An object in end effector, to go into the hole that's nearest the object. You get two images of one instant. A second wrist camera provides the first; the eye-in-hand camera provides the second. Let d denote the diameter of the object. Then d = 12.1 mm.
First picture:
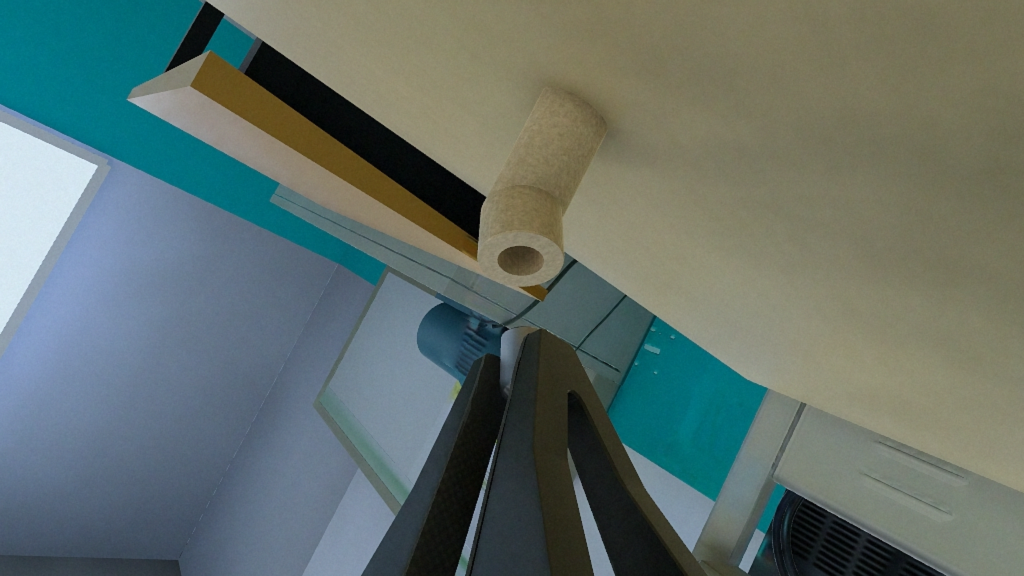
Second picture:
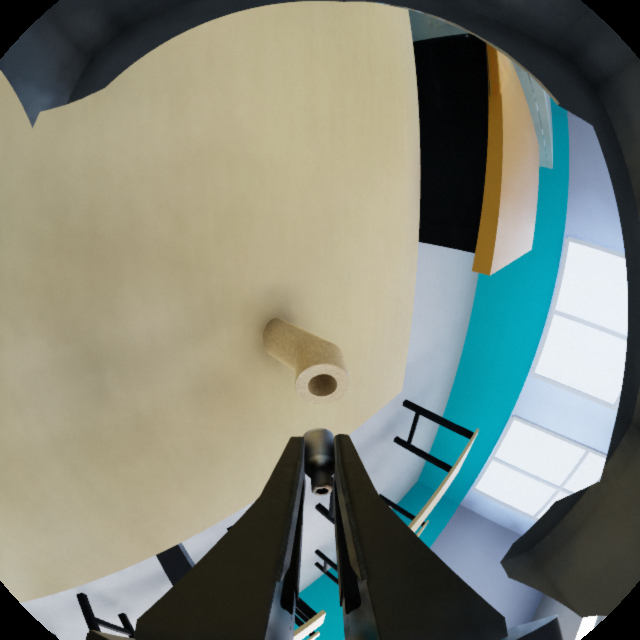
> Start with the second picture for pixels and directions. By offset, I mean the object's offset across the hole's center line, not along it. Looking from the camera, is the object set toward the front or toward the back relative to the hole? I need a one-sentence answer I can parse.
It is set toward the back.
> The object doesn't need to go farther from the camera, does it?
No, it doesn't.
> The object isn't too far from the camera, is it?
Yes, it is.
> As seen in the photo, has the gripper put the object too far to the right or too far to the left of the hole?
It has put it too far to the left.
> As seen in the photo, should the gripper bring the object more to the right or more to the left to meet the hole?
It should bring it more to the right.
